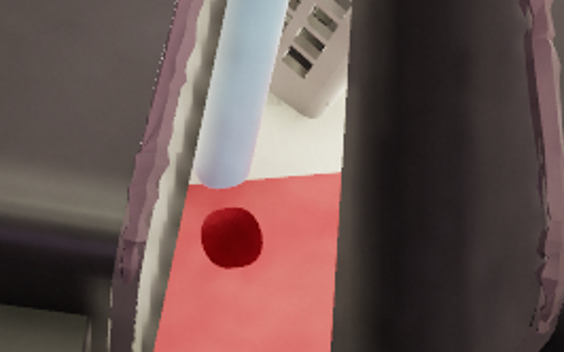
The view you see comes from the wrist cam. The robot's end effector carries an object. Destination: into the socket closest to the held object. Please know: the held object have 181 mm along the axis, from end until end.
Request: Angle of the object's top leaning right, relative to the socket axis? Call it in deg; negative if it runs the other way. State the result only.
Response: -7
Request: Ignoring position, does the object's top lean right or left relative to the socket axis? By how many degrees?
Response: 7 deg left
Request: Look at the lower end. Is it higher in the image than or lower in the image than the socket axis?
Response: higher
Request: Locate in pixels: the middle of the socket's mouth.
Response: (231, 237)
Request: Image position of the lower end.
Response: (221, 164)
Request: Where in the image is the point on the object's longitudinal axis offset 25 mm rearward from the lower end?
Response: (234, 99)
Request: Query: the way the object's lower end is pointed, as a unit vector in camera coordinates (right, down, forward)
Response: [-0.07, 0.42, 0.91]
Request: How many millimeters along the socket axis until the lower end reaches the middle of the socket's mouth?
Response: 9.7 mm
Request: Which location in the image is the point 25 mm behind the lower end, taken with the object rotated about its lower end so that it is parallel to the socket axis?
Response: (261, 99)
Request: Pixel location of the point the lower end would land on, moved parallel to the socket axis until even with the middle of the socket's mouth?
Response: (207, 186)
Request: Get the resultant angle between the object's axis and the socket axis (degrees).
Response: 7
